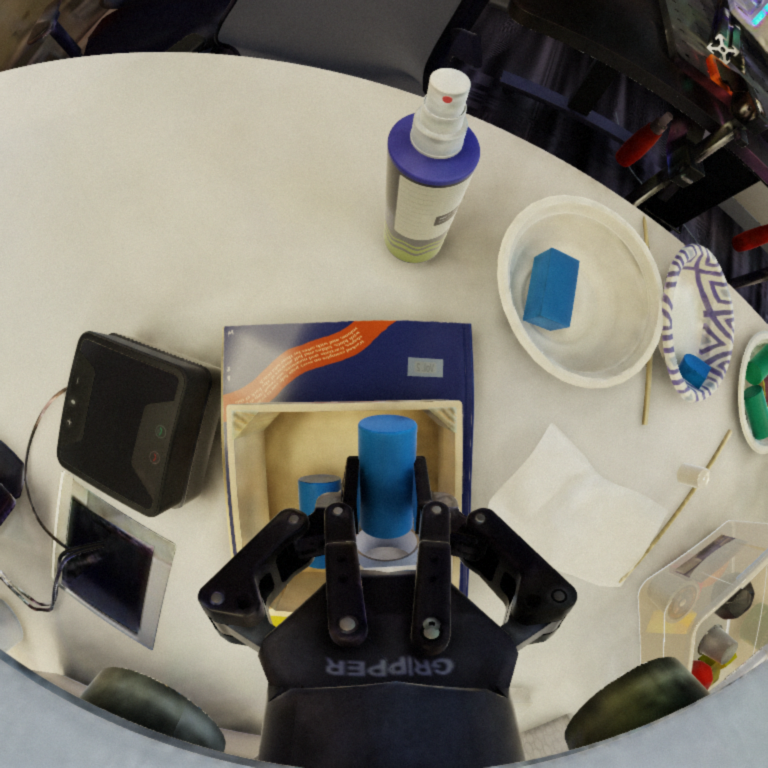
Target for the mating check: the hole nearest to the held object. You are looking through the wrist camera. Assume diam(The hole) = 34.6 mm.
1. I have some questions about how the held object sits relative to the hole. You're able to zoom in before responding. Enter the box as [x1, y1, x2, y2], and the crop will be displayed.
[270, 380, 460, 570]
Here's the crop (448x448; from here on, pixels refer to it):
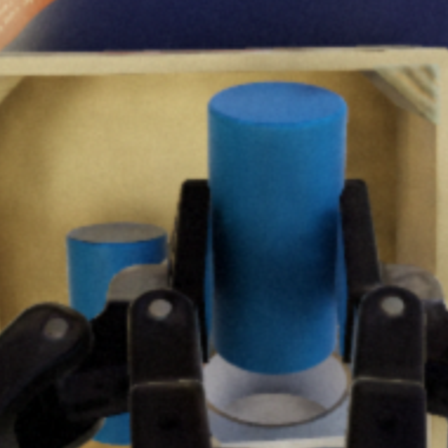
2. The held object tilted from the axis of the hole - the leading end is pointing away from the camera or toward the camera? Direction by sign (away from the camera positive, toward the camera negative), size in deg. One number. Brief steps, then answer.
Leading end at (274, 340)
50 mm back along its center line: (276, 145)
If it were straight, that would be at (274, 146)
The difference has a component of 0.6 px away from the camera
At about 1.74 px/mm, that's 0.6 / 1.74 = 0.3 mm
Its back end leans asin(0.3 / 50) = 0° that way
So: 0
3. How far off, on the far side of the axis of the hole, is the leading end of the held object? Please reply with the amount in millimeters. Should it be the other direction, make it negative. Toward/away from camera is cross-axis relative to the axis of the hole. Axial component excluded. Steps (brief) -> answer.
Leading end at (274, 340), hole at (273, 378)
Gap along the axis ≈ 8.7 mm
Pushed straight in, it lands at (274, 370)
Its miss has a component of 8.6 px away from the camera
Scale that way ≈ 2.43 px/mm
Offset = 8.6 / 2.43 = 3.5 mm
So: 3.5
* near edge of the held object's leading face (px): (274, 377)
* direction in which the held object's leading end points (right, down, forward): [-0.01, 0.97, 0.22]
